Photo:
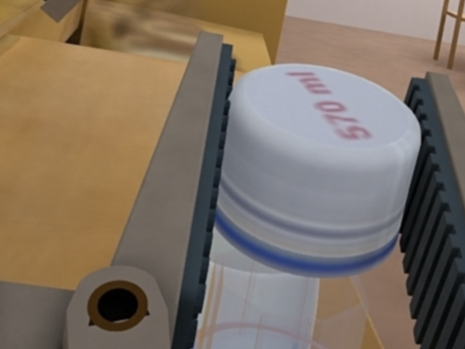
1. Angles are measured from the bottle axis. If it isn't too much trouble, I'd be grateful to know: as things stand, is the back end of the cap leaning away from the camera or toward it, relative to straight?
Toward
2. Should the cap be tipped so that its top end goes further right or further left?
left
